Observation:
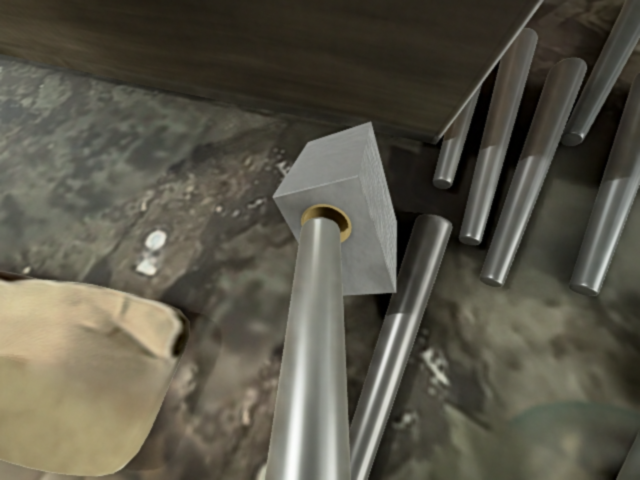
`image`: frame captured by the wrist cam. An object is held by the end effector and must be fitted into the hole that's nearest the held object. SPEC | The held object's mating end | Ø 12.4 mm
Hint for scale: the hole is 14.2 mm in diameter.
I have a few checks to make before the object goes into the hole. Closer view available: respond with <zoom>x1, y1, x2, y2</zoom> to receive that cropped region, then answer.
<zoom>150, 80, 460, 390</zoom>
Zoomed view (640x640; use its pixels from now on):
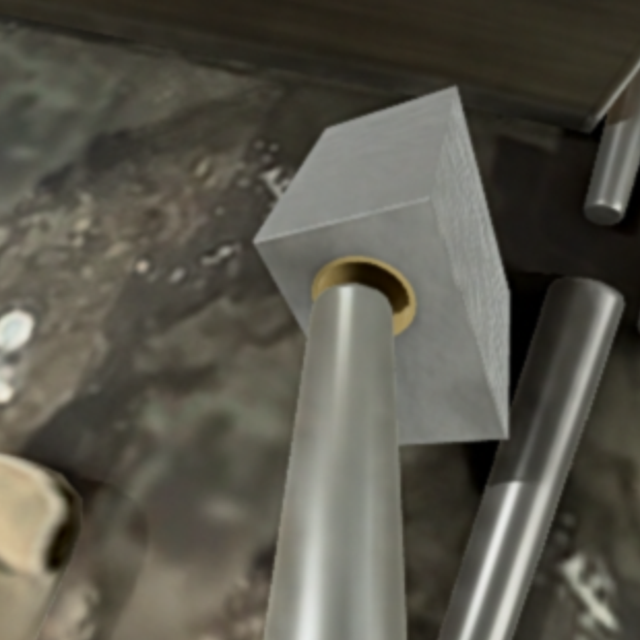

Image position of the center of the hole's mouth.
(363, 300)

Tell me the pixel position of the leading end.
(352, 306)

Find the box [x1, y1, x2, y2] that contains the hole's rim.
[317, 261, 409, 336]

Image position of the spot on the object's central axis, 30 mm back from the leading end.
(340, 548)

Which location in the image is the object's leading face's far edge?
(343, 330)

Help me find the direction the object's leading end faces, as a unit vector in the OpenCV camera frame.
[0.04, -0.80, 0.60]

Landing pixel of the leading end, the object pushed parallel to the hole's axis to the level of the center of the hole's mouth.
(366, 266)

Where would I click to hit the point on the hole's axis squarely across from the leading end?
(349, 341)

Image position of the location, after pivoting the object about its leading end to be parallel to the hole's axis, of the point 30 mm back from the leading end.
(279, 517)

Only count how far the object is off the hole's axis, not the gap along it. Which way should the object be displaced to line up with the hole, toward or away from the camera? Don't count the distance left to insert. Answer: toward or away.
away

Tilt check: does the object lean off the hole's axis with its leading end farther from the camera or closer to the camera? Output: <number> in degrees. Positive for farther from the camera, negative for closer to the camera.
-8

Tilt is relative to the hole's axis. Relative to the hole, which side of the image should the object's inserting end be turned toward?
Right

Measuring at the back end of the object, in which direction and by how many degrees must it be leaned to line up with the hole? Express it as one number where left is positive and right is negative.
+12°

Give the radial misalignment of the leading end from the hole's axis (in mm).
6 mm
